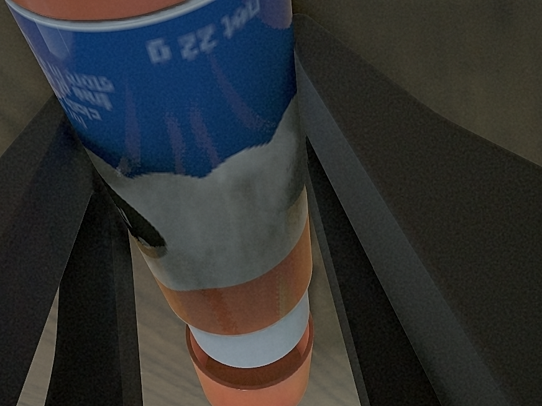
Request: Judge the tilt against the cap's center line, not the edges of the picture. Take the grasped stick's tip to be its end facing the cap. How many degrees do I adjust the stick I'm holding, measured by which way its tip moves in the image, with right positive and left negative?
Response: -4.5°

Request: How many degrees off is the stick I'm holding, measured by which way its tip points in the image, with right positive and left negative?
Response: 4.5°

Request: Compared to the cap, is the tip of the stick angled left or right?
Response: Right.
